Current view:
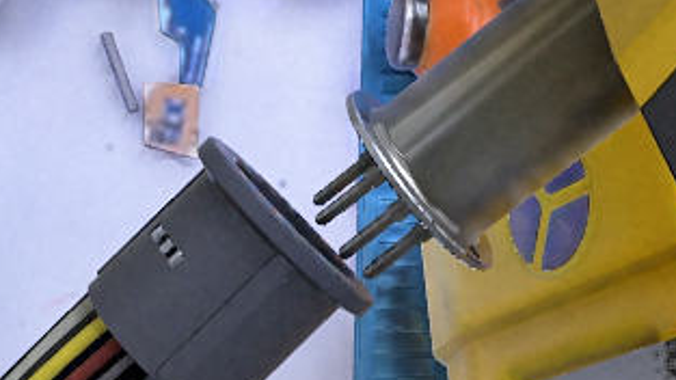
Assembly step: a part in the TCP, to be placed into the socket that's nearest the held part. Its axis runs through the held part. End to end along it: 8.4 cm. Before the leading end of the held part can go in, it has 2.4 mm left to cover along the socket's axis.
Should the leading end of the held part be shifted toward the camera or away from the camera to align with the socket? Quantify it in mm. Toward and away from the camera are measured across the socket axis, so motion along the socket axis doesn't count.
Hard to tell from this view: somewhere between 12.0 mm toward and 5.0 mm away. I'd look again from closer, or from another side.
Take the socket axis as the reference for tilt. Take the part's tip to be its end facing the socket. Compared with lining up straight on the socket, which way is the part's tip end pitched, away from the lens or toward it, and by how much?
Away from the lens, 13°
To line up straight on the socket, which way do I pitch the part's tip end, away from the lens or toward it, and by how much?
Toward the lens, 13°
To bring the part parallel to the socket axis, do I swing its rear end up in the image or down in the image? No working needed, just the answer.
Up
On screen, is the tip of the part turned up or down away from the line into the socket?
up
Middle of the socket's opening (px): [293, 218]
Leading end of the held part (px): [343, 240]
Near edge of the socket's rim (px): [288, 221]
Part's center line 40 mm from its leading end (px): [584, 50]
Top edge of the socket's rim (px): [235, 159]
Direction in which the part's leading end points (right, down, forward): [-0.77, 0.61, 0.19]
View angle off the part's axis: 75 degrees
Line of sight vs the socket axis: 86 degrees
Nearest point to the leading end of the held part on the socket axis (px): [307, 205]
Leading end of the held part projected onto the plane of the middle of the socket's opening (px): [330, 252]
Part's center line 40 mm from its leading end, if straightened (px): [559, 29]
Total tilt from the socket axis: 14 degrees
